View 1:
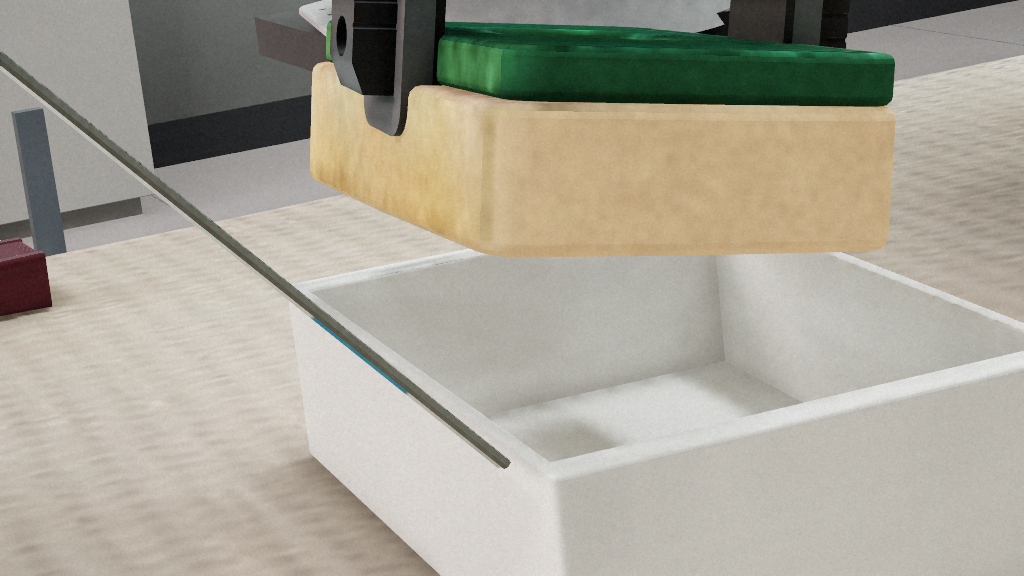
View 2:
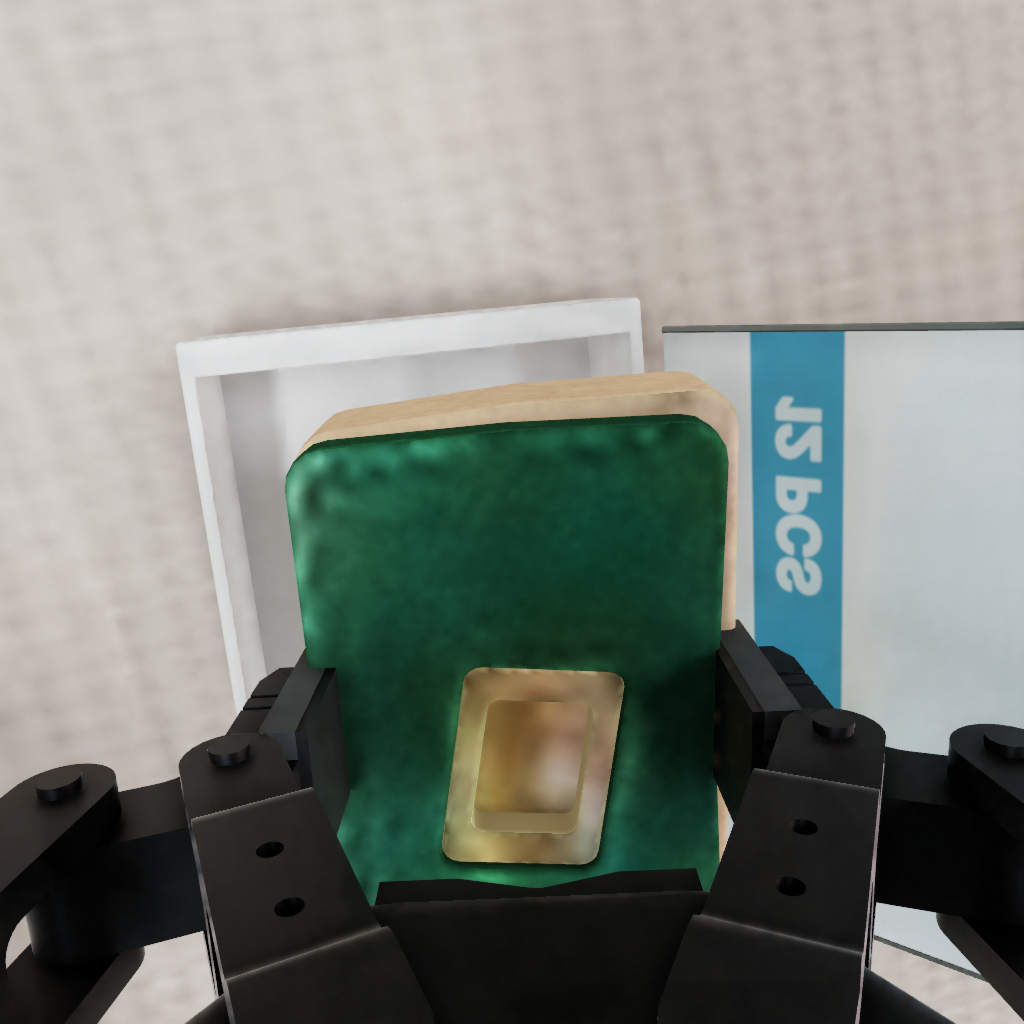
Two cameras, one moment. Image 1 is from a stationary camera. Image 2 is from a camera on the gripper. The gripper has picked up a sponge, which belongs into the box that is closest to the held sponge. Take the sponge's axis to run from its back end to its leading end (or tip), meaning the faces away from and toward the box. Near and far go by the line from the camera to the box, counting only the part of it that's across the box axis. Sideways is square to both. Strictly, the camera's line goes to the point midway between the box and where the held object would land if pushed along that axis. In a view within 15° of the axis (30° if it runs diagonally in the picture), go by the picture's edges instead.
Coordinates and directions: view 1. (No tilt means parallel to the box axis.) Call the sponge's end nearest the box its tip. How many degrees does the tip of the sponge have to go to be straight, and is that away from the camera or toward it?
7°, away from the camera

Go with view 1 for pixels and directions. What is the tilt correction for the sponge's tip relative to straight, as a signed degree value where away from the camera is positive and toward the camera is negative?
+7°

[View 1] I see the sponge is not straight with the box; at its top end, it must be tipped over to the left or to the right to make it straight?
It must be tipped to the left.

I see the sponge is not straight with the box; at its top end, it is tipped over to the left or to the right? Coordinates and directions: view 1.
It is tipped to the right.

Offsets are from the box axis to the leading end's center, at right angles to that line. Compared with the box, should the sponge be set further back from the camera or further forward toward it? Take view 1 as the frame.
Further back

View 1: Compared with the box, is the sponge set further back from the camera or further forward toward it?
Further forward

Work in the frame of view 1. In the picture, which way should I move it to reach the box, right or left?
right

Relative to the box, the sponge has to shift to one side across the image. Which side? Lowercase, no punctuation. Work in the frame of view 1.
right
